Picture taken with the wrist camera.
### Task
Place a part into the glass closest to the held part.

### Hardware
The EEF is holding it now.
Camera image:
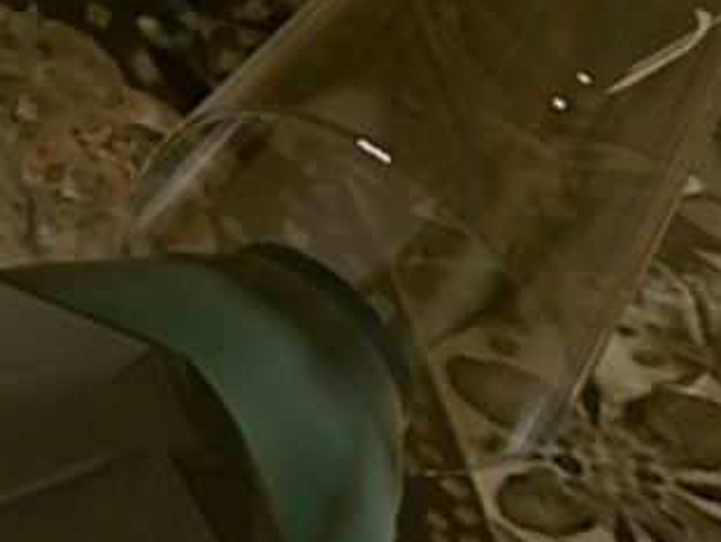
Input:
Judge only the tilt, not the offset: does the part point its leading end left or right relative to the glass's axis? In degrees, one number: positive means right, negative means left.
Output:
8
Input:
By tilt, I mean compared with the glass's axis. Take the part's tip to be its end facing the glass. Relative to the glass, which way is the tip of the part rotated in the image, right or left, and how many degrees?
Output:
Right, 8 degrees
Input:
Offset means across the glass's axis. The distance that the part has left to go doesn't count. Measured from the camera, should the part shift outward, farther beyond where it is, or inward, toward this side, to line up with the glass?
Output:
Outward
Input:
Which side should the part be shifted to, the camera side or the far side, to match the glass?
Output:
The far side, 3.1 mm.
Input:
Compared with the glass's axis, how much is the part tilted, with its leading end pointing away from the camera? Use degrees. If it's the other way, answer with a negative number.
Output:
1
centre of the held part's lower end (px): (315, 343)
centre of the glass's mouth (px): (336, 311)
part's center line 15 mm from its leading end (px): (242, 413)
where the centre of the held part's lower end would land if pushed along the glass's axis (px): (344, 303)
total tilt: 8°
